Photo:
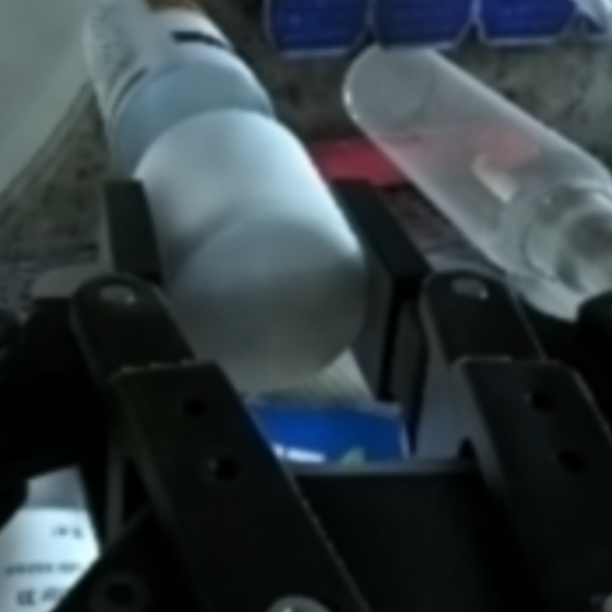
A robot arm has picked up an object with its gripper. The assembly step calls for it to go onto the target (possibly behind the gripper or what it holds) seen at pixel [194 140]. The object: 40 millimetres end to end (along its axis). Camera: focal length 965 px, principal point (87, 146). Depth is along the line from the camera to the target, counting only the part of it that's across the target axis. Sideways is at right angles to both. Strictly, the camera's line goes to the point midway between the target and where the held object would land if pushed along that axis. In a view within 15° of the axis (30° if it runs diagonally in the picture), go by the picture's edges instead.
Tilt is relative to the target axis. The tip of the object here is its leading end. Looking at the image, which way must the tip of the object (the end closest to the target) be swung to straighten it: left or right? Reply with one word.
left

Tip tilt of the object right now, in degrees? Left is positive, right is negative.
-3°

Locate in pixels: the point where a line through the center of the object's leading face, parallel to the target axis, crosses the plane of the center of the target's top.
(200, 150)

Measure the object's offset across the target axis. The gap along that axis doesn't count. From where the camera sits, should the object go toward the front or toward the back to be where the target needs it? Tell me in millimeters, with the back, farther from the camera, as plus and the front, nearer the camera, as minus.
-2.8 mm

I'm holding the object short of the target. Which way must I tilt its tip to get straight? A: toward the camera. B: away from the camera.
A

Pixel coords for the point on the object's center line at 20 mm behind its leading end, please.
(239, 244)

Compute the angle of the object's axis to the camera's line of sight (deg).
27

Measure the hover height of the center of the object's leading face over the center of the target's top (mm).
21.3

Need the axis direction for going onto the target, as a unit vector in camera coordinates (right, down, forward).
[-0.08, -0.38, 0.92]

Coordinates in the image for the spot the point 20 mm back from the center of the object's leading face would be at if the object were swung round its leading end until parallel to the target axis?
(246, 244)
